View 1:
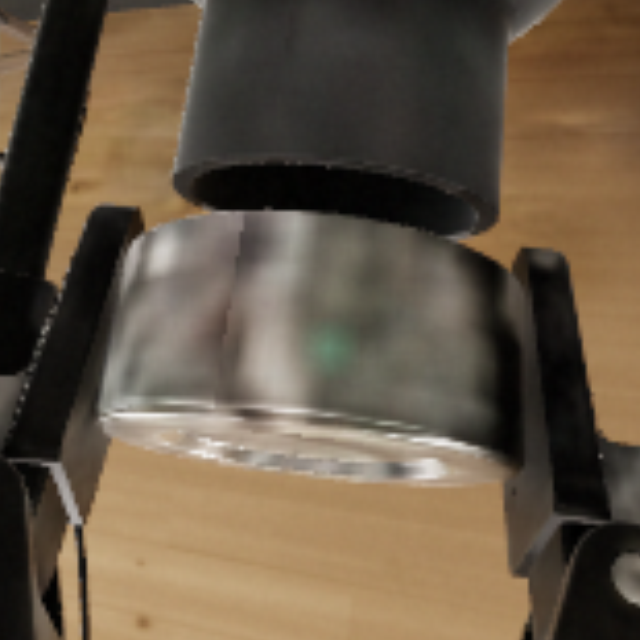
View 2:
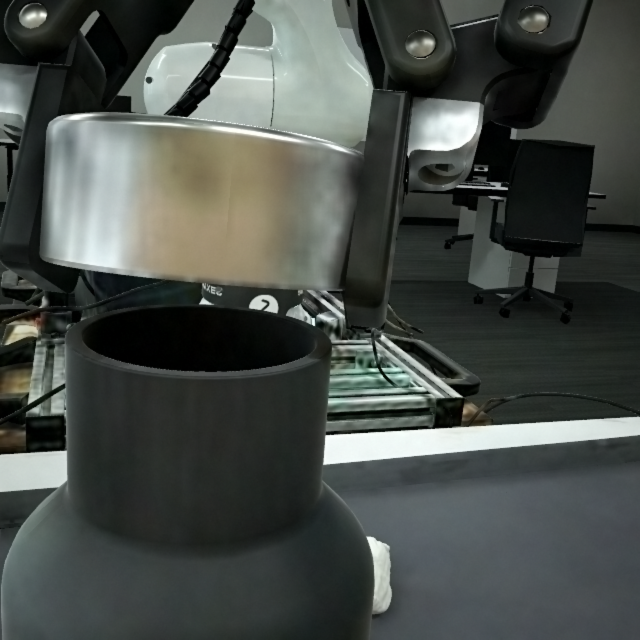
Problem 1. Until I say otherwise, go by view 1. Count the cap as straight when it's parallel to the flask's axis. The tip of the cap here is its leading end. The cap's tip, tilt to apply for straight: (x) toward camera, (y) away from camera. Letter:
x
